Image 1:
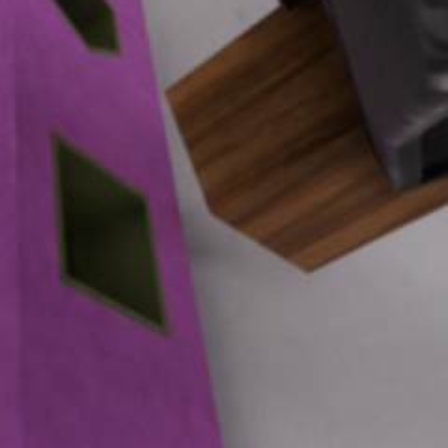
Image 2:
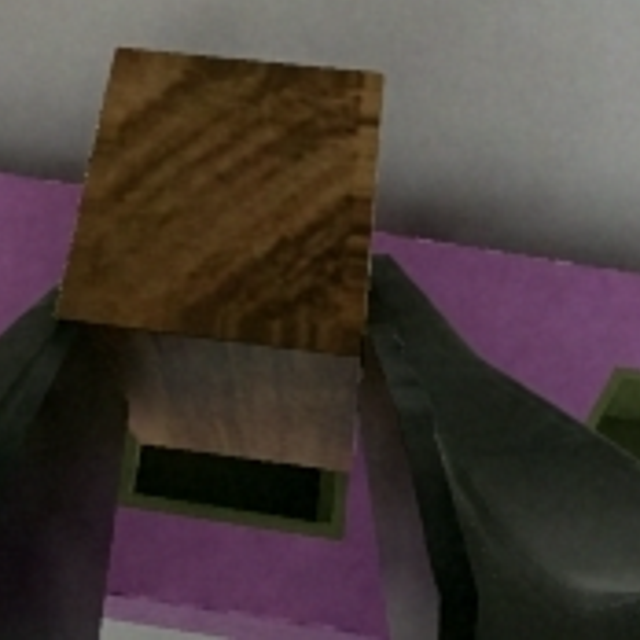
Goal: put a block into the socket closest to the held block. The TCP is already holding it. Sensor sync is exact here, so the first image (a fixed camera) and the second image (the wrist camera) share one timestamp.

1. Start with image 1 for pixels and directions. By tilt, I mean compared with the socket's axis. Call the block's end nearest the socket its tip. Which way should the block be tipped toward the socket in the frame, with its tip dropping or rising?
rising

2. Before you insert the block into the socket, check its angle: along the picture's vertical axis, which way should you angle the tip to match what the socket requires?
Up

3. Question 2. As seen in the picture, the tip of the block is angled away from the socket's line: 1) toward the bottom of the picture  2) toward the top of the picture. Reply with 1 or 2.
1
